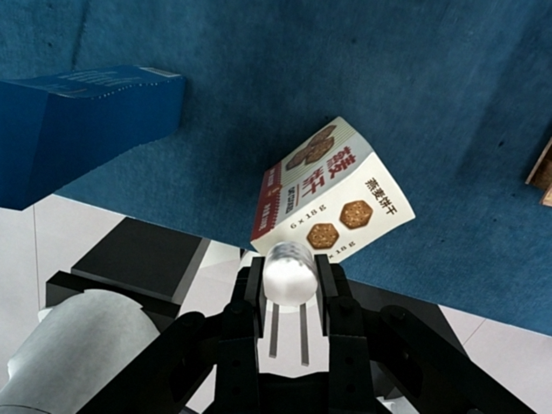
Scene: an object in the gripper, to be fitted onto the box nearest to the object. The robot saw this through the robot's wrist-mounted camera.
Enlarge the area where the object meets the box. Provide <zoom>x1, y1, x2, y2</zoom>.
<zoom>210, 130, 390, 310</zoom>
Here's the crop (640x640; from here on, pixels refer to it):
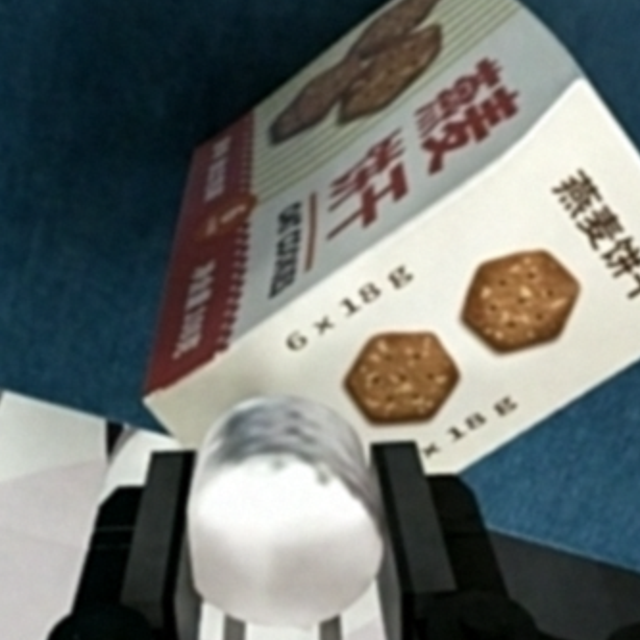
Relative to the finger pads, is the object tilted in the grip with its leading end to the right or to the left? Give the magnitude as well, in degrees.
Right, 2 degrees
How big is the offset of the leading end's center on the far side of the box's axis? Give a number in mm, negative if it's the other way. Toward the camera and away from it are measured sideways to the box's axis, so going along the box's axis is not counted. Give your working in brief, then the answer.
Leading end at (283, 462), box at (370, 401)
Gap along the axis ≈ 30.6 mm
Pushed straight on, it lands at (284, 362)
Its miss has a component of 42.4 px nearer to the camera
Scale that way ≈ 4.77 px/mm
Offset = 42.4 / 4.77 = 8.9 mm
=> -8.9
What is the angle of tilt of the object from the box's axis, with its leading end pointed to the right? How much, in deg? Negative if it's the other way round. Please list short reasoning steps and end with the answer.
Leading end at (283, 462)
20 mm back along its center line: (279, 547)
If it were straight, that would be at (281, 547)
The difference has a component of 2.3 px to the left
At about 7.29 px/mm, that's 2.3 / 7.29 = 0.3 mm
Its tail end leans asin(0.3 / 20) = 1° that way, so its leading end points to the right
=> +1
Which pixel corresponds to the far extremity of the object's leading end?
(288, 528)
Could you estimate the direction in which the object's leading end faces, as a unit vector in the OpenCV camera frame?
[0.06, -0.43, 0.90]
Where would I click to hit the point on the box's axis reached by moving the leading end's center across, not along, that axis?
(383, 505)
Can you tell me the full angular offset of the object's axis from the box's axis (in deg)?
1 degree
